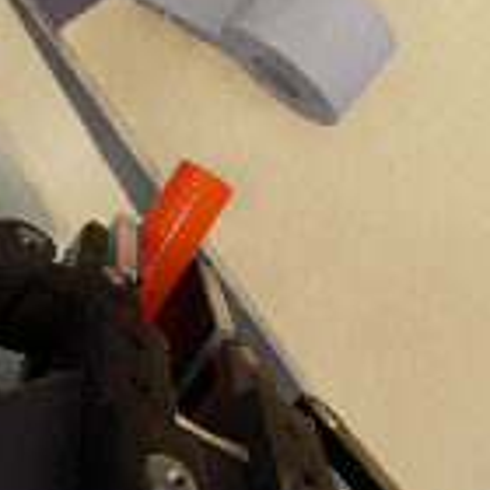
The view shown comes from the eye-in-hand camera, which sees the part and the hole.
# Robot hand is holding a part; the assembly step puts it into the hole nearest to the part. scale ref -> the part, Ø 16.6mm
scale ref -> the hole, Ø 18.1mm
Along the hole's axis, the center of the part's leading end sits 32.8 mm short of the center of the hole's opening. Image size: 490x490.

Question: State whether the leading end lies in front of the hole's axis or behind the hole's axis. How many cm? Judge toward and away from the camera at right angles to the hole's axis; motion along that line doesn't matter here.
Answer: Hard to tell from this view: probably between 1.20 cm in front and 0.40 cm behind. I'd look again from closer, or from another side.
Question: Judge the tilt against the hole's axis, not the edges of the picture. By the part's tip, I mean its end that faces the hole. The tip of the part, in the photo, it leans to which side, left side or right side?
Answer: left
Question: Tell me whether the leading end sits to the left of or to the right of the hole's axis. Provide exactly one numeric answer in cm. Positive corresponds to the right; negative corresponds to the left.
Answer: +0.31
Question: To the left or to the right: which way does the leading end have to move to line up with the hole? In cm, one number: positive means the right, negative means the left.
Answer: -0.31
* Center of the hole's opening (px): [275, 77]
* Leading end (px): [207, 174]
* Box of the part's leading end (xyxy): [181, 157, 234, 190]
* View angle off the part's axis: 84°
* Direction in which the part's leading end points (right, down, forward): [0.53, -0.84, 0.09]
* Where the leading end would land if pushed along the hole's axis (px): [285, 83]
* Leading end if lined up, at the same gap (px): [199, 167]
